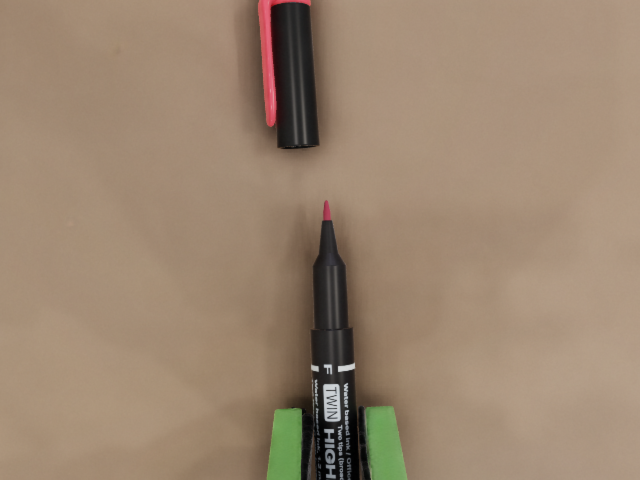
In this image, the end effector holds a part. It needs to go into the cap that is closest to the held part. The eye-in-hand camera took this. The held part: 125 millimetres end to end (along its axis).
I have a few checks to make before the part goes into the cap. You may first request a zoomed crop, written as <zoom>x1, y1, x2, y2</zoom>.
<zoom>230, 80, 460, 310</zoom>
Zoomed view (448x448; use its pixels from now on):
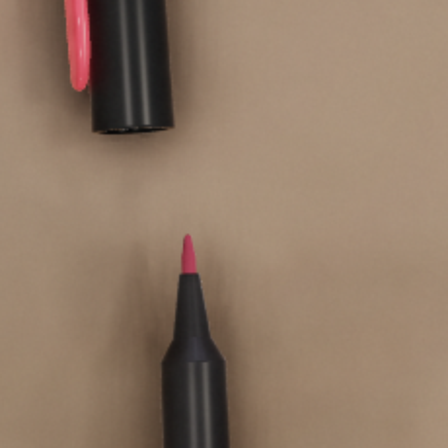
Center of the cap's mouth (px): (133, 131)
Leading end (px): (187, 233)
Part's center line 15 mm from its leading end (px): (192, 351)
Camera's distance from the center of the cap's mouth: 16.3 cm
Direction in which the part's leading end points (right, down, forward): [-0.04, -1.00, 0.03]
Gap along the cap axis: 13.6 mm

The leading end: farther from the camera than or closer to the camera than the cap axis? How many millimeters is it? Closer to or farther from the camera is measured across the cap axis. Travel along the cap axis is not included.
Unclear from this view: probably between 11.0 mm closer and 3.0 mm farther. I'd look again from closer, or from another side.
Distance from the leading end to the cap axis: 6.8 mm
